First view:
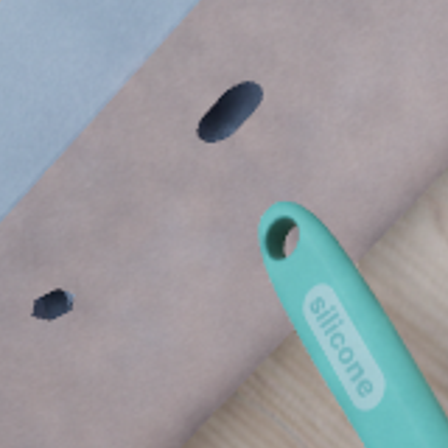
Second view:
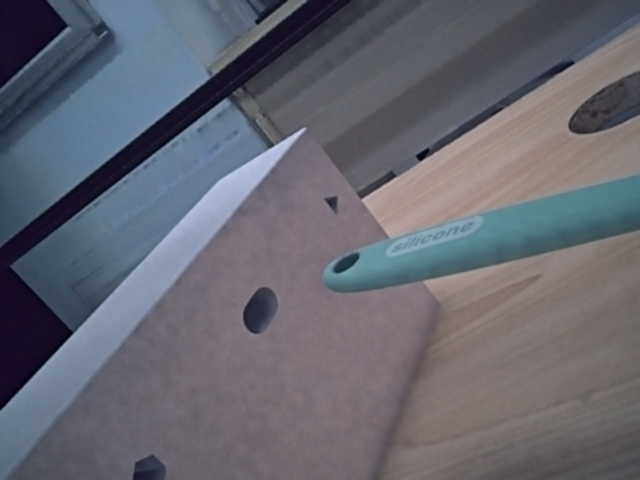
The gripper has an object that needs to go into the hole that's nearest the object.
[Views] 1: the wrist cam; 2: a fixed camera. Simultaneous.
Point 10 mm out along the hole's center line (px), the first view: (248, 144)
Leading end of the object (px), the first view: (272, 209)
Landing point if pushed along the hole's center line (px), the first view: (218, 111)
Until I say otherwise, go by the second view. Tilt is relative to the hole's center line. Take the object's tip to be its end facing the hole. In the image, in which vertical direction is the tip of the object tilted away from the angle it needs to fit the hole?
Up
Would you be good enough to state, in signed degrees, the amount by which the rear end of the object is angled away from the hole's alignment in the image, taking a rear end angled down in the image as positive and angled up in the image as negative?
+6°
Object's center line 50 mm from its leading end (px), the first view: (408, 434)
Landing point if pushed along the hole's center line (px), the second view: (253, 305)
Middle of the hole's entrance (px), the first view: (230, 112)
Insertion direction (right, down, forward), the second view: [-0.70, 0.31, 0.64]
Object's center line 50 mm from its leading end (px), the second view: (517, 231)
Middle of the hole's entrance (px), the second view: (260, 310)
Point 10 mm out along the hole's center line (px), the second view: (284, 301)
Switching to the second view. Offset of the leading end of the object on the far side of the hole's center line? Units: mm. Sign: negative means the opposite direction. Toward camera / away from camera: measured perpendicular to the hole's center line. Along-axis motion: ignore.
-2
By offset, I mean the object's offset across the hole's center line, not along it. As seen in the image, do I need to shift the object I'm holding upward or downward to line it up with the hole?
downward
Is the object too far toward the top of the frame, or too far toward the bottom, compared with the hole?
Too far toward the top
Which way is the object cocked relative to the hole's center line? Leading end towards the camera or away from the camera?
Towards
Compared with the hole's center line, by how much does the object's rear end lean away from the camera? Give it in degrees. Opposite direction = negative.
+2
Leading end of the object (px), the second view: (327, 277)
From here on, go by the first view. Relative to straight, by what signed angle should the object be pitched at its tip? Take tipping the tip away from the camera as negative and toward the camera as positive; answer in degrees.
-6°
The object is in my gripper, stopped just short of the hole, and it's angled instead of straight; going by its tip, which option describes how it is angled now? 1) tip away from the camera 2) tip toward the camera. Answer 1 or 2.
2
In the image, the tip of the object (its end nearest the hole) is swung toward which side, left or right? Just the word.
left
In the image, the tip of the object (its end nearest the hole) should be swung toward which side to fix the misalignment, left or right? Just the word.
right
